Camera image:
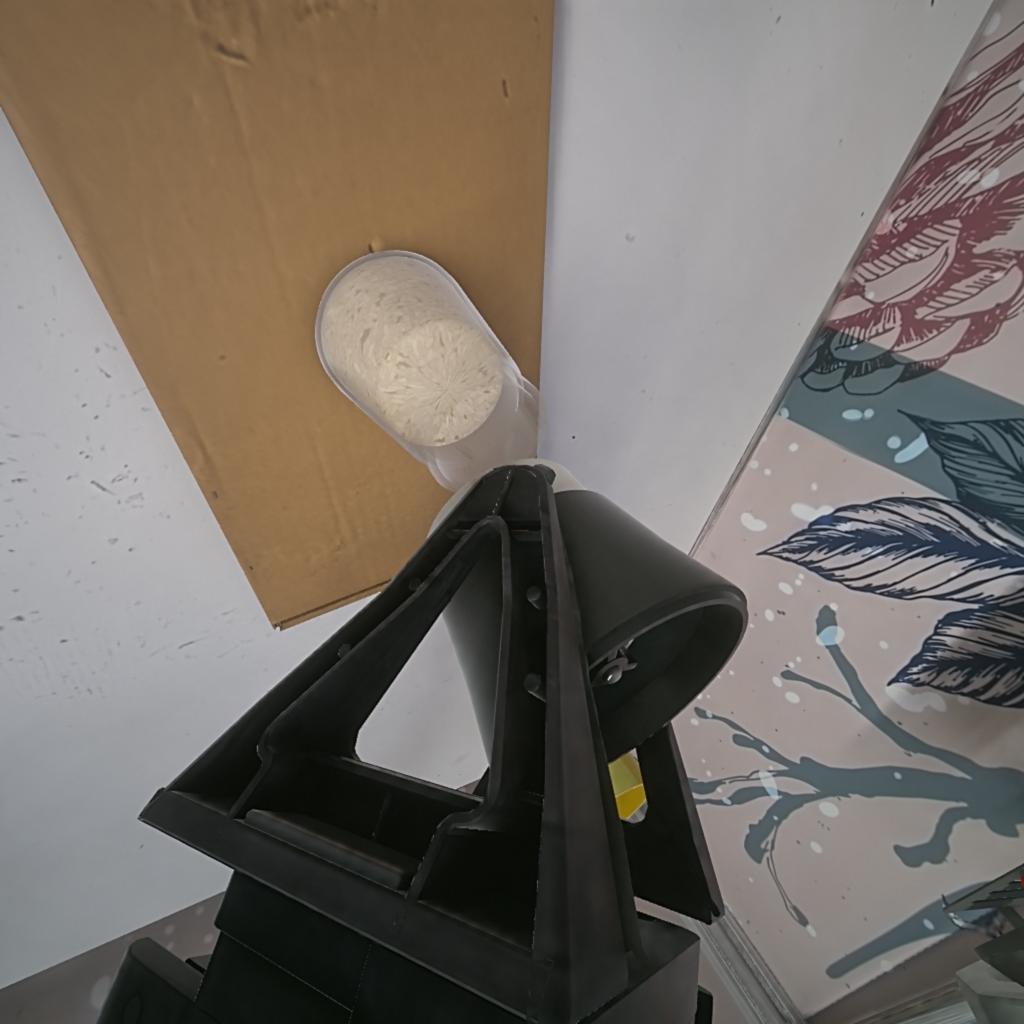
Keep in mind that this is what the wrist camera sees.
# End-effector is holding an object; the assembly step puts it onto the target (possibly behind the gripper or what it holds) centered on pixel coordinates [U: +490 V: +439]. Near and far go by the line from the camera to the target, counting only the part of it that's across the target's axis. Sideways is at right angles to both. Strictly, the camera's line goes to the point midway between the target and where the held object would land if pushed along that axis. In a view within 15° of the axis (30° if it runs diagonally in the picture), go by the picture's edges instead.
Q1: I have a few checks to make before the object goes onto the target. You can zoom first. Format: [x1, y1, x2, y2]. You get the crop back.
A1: [250, 250, 760, 760]
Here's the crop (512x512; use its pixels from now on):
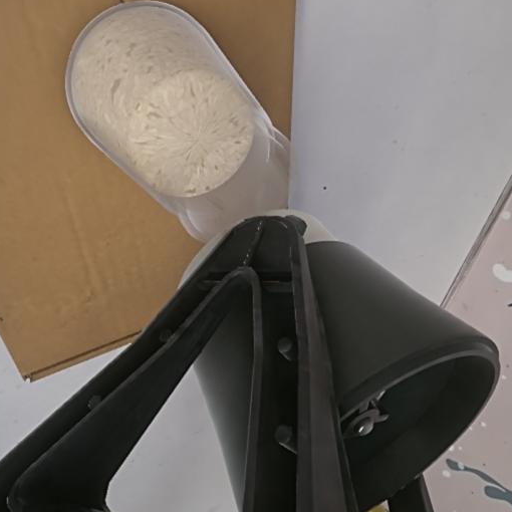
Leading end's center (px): [256, 281]
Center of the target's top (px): [241, 190]
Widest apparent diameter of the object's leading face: 175 px
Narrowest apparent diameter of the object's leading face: 109 px
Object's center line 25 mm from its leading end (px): [305, 347]
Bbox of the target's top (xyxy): [178, 126, 299, 246]
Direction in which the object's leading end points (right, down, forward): [-0.48, -0.61, 0.64]
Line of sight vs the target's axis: 42 deg
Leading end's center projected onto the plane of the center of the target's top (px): [214, 227]
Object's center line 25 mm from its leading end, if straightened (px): [305, 346]
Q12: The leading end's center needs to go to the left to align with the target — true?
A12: No
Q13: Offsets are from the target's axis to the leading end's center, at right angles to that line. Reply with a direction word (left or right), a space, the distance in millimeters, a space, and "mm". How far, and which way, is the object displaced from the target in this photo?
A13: left 13.3 mm
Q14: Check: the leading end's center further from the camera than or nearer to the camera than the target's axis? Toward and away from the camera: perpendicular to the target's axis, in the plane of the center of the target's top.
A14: Further
